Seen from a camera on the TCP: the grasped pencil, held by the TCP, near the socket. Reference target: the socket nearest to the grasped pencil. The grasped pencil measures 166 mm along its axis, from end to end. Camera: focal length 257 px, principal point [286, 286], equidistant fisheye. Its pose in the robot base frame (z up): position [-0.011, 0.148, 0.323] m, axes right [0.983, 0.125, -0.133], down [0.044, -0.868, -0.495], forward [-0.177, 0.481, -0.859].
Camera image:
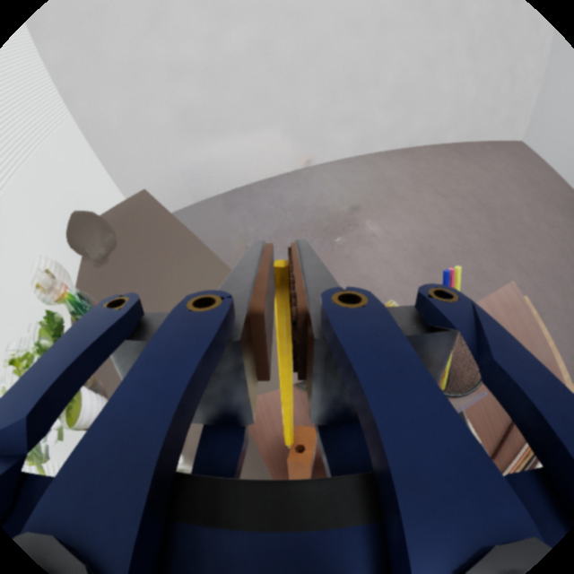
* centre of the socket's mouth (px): [300, 448]
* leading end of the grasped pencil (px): [289, 447]
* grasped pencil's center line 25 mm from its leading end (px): [288, 435]
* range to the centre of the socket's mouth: 23.0 cm
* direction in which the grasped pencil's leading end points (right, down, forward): [0.03, 0.86, 0.51]
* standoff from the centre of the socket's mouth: 2.1 mm
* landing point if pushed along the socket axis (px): [289, 448]
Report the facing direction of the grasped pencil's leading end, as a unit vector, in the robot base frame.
[-0.03, -0.50, -0.87]
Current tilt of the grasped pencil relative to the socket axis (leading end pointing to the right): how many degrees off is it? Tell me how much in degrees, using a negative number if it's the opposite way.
-1
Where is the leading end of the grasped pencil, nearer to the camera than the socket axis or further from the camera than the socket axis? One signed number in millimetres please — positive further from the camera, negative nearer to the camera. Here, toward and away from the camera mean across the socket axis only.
0.4
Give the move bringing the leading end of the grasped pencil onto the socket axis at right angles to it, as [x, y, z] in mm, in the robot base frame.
[8.9, 1.2, -0.8]
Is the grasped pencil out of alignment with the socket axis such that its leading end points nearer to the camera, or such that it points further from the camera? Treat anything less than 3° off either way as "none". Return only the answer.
further
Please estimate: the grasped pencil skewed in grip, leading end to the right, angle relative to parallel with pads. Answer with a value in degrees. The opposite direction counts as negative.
0
